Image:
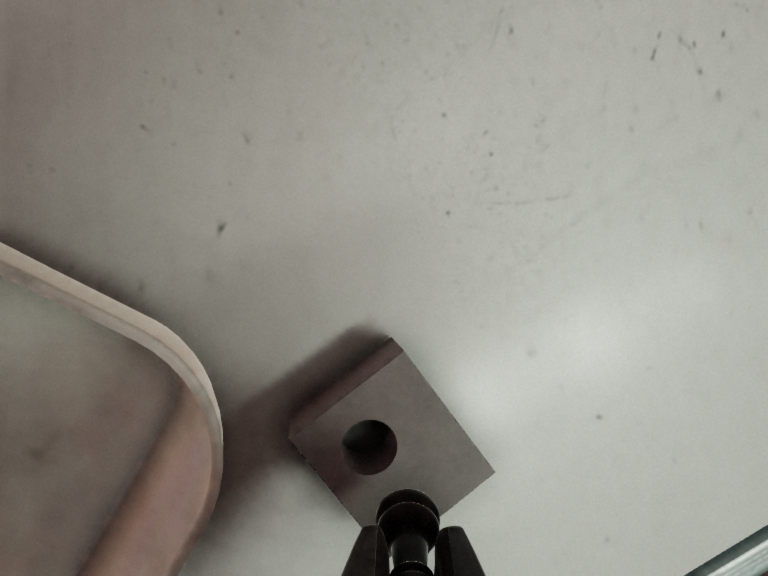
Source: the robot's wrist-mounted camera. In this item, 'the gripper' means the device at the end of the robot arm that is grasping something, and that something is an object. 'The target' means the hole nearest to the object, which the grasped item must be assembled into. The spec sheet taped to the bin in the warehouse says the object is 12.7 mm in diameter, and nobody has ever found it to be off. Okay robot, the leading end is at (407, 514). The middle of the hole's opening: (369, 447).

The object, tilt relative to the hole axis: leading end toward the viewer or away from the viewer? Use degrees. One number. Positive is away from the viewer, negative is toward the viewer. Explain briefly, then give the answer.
Leading end at (407, 514)
10 mm back along its center line: (409, 551)
If it were straight, that would be at (417, 542)
The difference has a component of 6.8 px away from the viewer
At about 5.14 px/mm, that's 6.8 / 5.14 = 1.3 mm
Its back end leans asin(1.3 / 10) = 7° that way, so its leading end points toward the viewer
Final answer: -7
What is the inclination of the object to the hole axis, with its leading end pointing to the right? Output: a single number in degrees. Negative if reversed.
11
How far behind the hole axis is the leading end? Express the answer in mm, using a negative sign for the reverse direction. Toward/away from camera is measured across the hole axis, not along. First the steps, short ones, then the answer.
Leading end at (407, 514), hole at (369, 447)
Gap along the axis ≈ 19.3 mm
Pushed straight in, it lands at (392, 474)
Its miss has a component of 32.9 px away from the viewer
Scale that way ≈ 4.05 px/mm
Offset = 32.9 / 4.05 = 8.1 mm
Final answer: 8.1
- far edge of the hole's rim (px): (378, 473)
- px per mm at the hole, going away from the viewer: 4.1
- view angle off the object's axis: 38°
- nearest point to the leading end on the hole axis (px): (380, 483)
